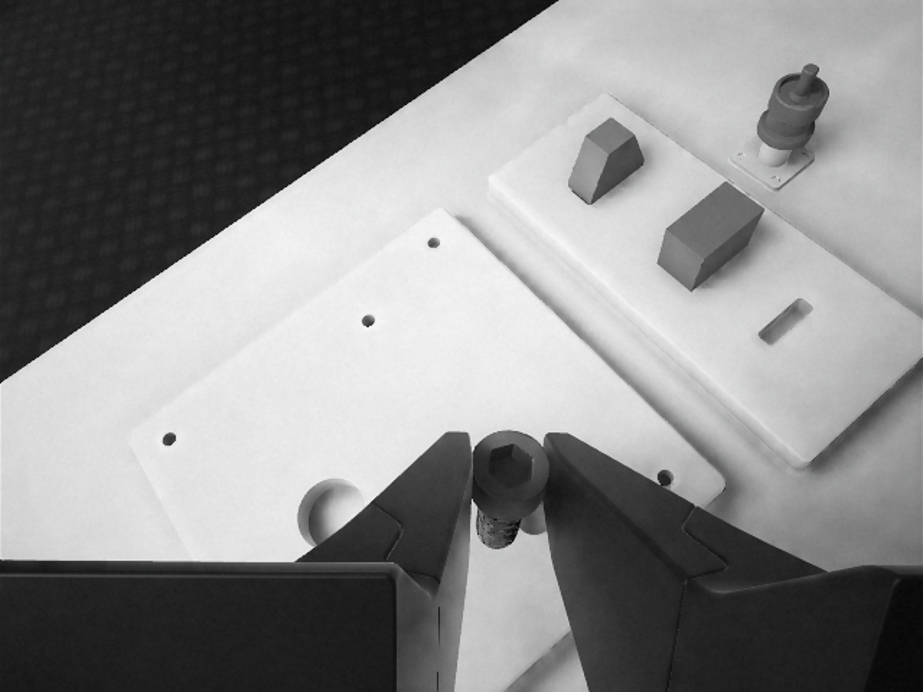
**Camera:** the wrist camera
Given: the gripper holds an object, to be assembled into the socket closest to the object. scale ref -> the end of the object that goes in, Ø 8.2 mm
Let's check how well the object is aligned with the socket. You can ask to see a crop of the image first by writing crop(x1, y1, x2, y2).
crop(390, 420, 610, 640)
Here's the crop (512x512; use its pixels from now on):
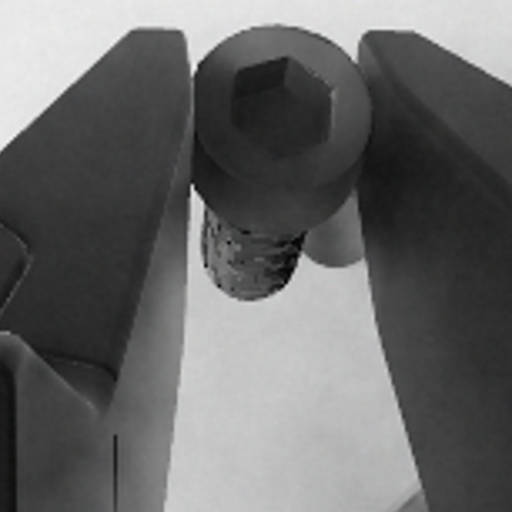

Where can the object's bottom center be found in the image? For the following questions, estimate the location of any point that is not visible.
[248, 251]

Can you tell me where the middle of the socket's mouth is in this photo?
[336, 221]

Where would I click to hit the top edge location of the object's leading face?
[246, 204]

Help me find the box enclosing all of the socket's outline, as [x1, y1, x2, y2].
[292, 177, 381, 266]

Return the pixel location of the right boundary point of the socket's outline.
[381, 220]

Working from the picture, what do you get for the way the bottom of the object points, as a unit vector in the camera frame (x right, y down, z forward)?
[-0.04, 0.60, 0.80]

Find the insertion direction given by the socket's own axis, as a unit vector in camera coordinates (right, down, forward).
[0.13, 0.42, 0.90]

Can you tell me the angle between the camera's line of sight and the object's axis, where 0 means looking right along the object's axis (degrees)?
21.1

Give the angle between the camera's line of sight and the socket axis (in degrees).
10.2

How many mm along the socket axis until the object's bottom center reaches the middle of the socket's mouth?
Unclear when looking along the axis: probably 11 to 28 mm. A side view would settle it.

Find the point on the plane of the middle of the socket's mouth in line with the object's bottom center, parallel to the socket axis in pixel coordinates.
[269, 292]

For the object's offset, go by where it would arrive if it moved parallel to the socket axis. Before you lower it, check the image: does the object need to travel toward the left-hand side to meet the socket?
No

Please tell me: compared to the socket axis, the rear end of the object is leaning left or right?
right

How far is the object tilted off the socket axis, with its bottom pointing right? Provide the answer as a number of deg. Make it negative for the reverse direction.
-9.7

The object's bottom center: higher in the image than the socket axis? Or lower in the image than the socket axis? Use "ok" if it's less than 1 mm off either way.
lower

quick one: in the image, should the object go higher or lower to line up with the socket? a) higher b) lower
a

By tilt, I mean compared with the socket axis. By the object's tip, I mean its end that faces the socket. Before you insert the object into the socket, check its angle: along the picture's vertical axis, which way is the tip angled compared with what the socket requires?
Down
